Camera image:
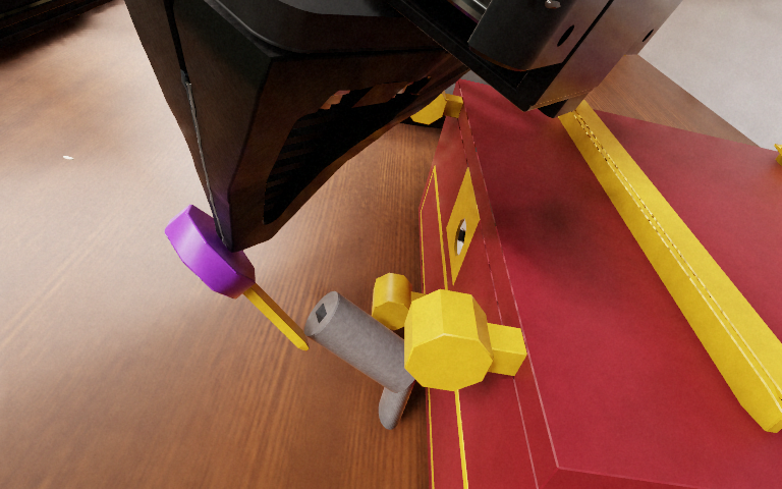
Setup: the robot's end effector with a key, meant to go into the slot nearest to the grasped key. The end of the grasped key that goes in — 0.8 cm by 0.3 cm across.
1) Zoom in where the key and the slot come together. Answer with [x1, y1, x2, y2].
[200, 240, 370, 410]
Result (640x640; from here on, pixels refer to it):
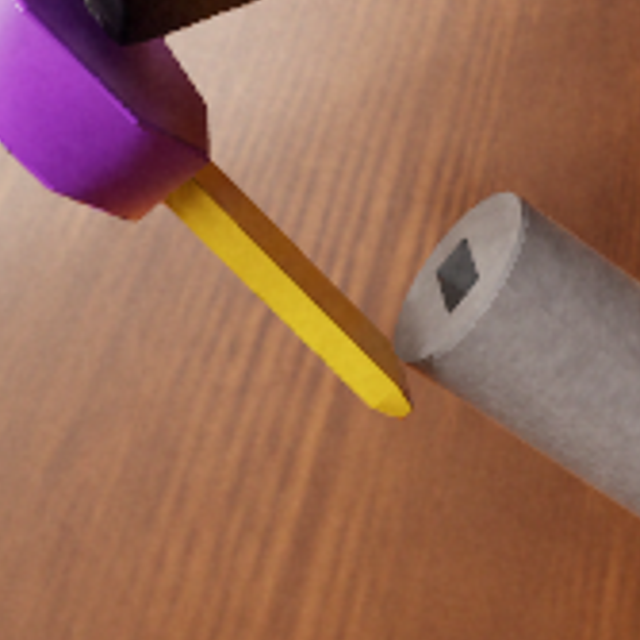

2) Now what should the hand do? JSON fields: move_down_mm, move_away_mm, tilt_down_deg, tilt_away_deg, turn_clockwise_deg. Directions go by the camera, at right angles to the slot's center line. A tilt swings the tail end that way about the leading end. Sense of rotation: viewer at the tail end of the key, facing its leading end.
{"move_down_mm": -10.7, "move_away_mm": 6.7, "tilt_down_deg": 11, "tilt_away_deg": 4, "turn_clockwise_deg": 1}

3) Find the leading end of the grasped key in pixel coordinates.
(403, 396)

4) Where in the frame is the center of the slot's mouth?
(457, 275)

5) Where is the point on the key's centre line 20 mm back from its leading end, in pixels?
(239, 232)

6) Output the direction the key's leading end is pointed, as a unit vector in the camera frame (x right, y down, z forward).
[0.57, 0.72, 0.40]

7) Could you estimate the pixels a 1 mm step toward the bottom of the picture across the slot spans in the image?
11.8

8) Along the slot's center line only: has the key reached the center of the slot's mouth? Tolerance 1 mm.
Yes

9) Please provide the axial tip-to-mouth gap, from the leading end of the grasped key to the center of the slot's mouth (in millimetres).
0.5 mm

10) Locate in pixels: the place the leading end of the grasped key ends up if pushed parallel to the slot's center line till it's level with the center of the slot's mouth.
(408, 399)

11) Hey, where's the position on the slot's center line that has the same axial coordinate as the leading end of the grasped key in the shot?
(452, 272)
